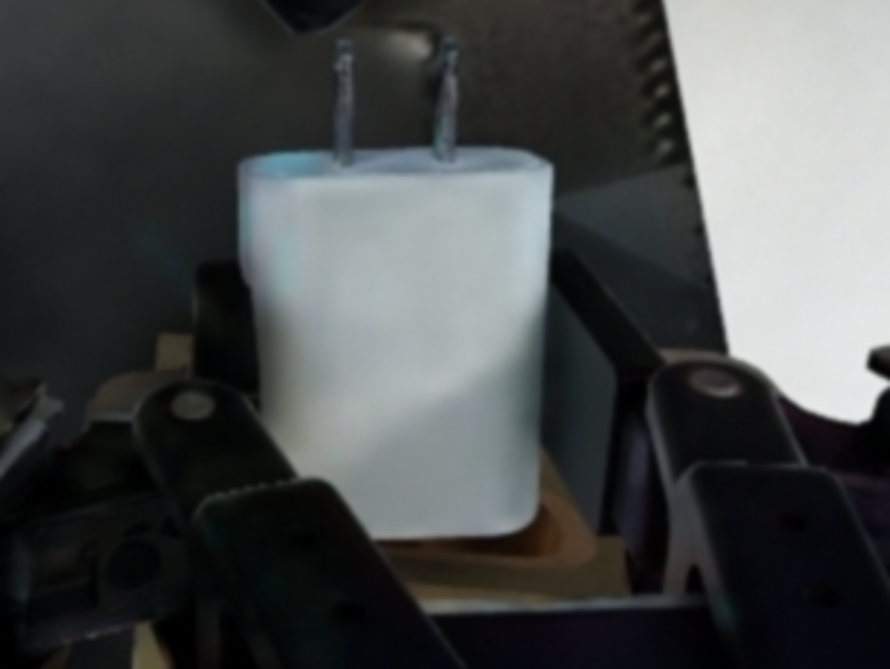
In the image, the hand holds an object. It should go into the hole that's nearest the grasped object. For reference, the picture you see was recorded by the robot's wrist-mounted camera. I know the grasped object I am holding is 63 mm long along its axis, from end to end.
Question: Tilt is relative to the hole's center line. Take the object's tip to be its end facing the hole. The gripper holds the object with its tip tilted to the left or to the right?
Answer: The tip is tilted to the right.

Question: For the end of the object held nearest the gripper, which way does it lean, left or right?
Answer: left

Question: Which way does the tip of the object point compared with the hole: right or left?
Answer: Right

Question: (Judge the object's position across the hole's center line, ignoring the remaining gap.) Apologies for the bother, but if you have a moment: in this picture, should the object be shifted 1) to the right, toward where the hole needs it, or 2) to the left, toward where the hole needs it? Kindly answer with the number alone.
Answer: 1

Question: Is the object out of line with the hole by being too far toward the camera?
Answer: Yes
